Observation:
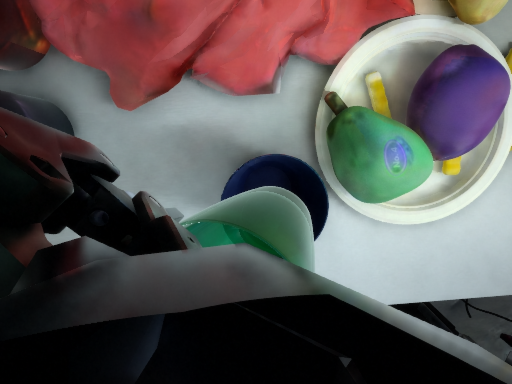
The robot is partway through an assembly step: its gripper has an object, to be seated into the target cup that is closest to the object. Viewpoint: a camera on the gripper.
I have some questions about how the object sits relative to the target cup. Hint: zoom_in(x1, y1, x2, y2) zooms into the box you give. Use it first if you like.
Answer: zoom_in(150, 60, 380, 290)
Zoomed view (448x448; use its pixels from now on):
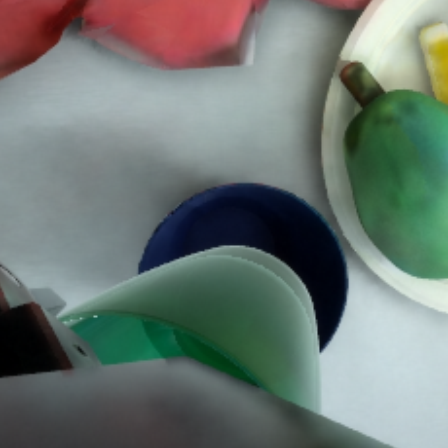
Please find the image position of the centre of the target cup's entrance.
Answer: (243, 289)
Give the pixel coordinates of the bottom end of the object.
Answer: (241, 314)
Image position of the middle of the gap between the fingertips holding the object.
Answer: (149, 438)
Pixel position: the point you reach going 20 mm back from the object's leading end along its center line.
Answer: (224, 342)
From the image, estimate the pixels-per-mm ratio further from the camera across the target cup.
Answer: 2.6
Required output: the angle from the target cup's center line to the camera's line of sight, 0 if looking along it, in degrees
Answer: 15
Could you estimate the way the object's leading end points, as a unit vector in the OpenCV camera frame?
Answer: [0.31, -0.36, 0.88]
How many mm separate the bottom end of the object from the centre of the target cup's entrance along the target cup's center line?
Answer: Hard to tell from this far: probably 7 to 31 mm. A closer look would settle it.
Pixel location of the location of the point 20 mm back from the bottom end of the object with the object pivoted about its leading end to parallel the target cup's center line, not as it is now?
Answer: (246, 332)
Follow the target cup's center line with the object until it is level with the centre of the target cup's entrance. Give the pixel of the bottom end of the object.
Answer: (237, 301)
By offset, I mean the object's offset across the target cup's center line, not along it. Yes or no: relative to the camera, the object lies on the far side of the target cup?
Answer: Yes
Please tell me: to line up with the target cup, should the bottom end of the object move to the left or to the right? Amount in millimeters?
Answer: 3.5 mm right
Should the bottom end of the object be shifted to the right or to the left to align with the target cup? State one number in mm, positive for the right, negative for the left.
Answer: 3.5
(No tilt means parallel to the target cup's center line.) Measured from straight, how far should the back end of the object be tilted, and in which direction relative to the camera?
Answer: 4°, toward the camera
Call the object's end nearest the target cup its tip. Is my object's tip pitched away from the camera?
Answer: No.
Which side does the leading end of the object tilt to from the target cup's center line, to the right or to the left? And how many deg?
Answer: 22° right
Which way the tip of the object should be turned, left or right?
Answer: It should be turned to the left.
